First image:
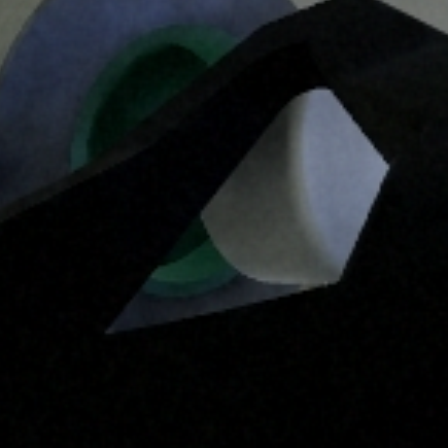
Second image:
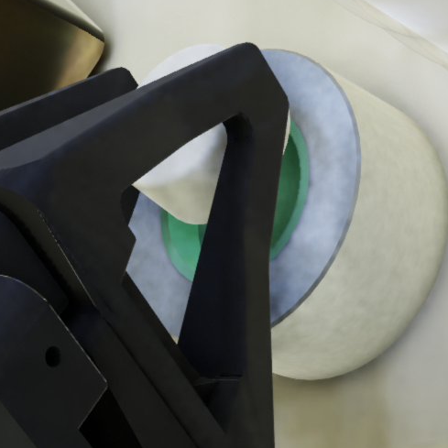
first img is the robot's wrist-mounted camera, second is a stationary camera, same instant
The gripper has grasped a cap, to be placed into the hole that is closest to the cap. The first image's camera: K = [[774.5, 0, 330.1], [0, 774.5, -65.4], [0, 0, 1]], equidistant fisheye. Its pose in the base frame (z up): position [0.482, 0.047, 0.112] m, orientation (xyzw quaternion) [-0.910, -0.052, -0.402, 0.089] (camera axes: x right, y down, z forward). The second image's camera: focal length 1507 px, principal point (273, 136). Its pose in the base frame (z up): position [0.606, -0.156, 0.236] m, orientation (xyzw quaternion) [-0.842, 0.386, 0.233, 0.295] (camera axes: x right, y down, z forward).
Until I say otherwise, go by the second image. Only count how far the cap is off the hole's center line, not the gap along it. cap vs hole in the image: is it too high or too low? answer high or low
high
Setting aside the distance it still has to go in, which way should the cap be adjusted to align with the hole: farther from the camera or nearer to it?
Farther
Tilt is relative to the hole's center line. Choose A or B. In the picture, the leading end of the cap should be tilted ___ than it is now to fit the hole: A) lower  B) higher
B
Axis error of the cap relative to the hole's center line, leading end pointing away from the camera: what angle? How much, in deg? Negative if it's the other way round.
-6
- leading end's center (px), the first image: (273, 166)
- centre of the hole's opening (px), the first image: (192, 161)
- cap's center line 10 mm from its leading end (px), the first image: (336, 161)
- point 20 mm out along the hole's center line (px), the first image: (301, 177)
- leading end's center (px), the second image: (224, 151)
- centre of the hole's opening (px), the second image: (232, 193)
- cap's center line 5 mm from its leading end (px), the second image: (208, 138)
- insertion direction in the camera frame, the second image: [0.62, 0.32, 0.72]
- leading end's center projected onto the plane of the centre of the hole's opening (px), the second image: (253, 165)
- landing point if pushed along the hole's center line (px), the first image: (231, 160)
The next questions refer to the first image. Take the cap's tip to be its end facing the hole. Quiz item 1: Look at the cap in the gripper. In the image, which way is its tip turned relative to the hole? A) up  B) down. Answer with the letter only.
B
